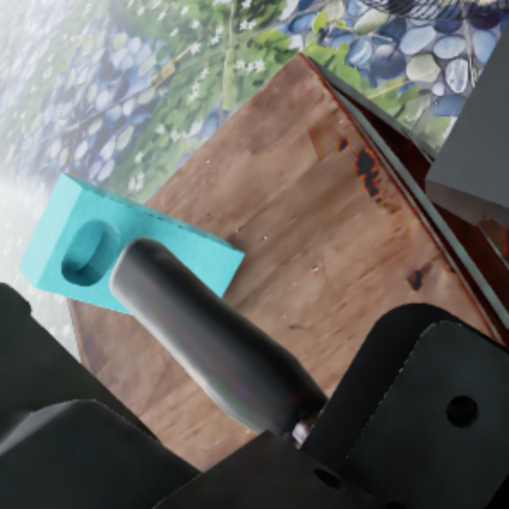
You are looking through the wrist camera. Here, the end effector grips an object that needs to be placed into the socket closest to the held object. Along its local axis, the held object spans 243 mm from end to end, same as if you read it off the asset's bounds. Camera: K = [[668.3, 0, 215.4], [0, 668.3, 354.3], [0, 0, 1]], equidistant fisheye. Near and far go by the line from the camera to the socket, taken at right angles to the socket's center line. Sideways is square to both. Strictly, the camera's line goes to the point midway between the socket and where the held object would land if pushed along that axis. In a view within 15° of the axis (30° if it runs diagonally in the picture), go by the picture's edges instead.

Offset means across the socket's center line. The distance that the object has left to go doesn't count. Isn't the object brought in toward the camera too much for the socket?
No

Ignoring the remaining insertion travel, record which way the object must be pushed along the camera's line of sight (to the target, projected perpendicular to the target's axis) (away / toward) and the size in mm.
Toward, 8.8 mm

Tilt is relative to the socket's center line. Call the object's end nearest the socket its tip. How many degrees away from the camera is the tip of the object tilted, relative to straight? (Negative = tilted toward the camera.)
8°

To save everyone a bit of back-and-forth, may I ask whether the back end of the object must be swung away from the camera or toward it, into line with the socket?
Away

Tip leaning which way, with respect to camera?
Away from the camera.

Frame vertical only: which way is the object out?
Toward the top

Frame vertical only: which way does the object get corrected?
Toward the bottom

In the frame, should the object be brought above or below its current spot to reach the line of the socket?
Below
